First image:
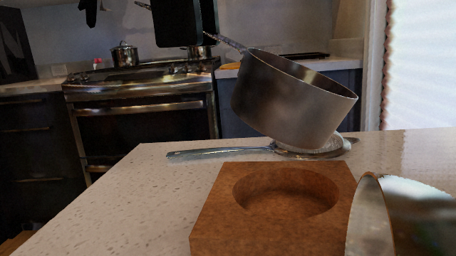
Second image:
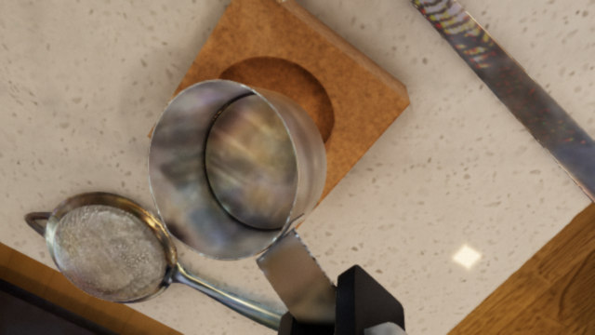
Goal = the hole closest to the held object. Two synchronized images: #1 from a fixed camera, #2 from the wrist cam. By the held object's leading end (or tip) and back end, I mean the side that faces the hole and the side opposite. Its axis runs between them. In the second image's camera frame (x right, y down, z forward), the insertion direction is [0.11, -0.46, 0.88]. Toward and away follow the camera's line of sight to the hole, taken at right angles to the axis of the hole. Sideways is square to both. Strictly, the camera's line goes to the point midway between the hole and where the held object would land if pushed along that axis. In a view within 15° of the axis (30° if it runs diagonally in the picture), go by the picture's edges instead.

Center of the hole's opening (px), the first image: (283, 188)
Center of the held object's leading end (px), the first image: (276, 121)
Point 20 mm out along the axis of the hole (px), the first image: (282, 154)
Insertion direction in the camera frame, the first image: [0.09, 0.96, 0.27]
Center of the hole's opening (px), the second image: (268, 122)
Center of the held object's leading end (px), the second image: (261, 162)
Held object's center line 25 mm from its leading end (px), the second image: (221, 171)
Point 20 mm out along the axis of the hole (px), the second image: (260, 142)
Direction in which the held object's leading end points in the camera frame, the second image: [0.43, -0.12, 0.89]
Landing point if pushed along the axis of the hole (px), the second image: (277, 120)
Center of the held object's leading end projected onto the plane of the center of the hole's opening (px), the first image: (279, 191)

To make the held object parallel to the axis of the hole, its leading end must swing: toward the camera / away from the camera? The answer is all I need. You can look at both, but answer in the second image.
Toward

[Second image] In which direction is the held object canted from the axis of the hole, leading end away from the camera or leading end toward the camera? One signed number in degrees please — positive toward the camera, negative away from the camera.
-11

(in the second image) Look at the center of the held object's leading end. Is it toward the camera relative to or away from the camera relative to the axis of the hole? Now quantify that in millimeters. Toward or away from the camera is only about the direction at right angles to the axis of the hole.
Toward, 2.4 mm

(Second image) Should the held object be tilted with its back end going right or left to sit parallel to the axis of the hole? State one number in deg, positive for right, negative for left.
25
